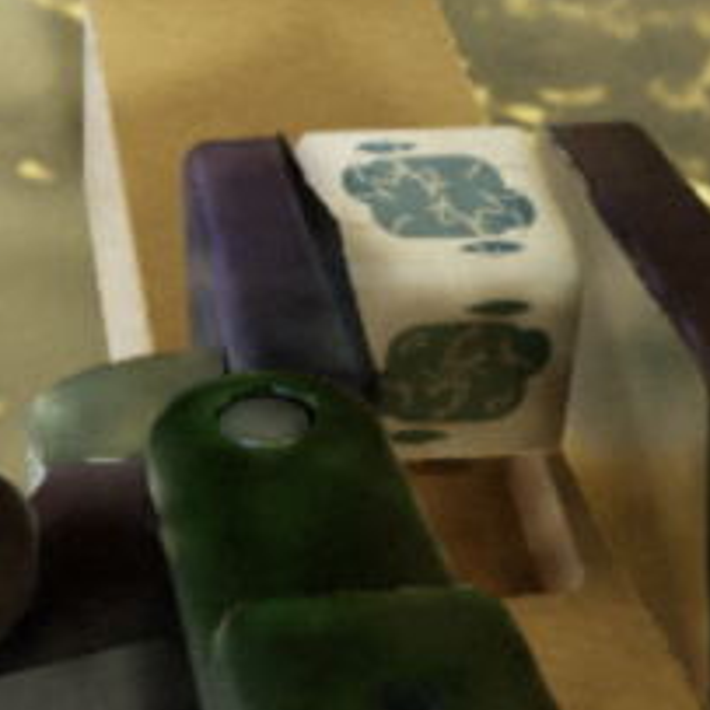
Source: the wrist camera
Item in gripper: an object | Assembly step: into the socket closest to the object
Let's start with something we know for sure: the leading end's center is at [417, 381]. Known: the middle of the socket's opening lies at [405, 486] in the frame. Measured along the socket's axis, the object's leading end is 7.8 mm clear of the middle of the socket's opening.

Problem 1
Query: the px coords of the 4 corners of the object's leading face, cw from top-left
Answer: [279, 307], [503, 298], [566, 461], [323, 471]

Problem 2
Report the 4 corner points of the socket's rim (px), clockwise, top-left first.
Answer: [235, 391], [514, 374], [591, 591], [283, 612]

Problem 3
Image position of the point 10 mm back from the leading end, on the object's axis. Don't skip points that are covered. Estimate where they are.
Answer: [432, 265]

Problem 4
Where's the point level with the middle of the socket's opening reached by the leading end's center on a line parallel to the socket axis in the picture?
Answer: [410, 465]

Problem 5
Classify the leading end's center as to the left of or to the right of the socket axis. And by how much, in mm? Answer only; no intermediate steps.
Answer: 0.2 mm right

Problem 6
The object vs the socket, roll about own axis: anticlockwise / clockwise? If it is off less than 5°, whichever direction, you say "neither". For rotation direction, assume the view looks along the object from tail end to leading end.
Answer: neither

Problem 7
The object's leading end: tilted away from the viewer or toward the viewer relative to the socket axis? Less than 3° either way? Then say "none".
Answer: none

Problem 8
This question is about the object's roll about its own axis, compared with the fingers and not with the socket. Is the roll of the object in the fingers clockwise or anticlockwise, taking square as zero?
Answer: anticlockwise
